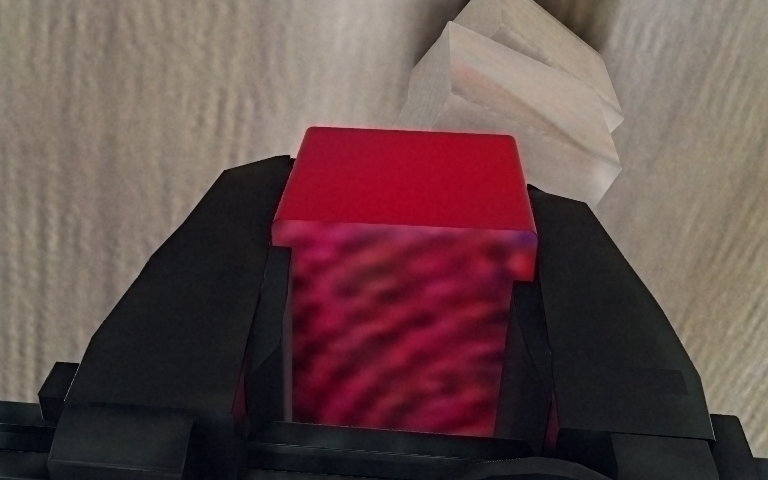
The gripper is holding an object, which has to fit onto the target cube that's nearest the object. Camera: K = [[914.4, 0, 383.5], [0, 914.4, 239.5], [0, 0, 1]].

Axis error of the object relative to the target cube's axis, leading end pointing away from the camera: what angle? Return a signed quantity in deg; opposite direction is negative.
+6

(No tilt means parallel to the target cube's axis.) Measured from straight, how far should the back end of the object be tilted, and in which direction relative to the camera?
6°, away from the camera

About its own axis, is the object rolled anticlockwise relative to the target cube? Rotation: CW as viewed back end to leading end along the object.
yes

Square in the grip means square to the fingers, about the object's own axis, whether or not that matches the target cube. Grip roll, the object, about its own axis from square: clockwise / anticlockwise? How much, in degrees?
2° anticlockwise

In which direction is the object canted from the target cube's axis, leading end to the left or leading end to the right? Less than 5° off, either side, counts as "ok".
ok

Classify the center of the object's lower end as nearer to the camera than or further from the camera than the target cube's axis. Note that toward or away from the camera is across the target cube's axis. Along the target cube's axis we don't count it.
nearer

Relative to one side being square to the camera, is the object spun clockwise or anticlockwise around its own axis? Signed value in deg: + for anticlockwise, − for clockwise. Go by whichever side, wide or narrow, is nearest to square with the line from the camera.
+1

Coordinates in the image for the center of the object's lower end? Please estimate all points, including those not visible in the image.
(406, 225)

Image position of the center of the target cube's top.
(493, 205)

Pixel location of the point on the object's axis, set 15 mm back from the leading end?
(403, 278)

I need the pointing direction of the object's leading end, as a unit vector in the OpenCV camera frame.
[0.05, -0.46, 0.89]

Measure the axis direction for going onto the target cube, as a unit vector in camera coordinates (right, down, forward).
[0.05, -0.56, 0.83]

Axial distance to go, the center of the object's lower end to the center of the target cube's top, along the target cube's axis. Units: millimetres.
15.6 mm

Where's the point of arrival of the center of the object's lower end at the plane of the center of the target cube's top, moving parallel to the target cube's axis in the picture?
(409, 171)
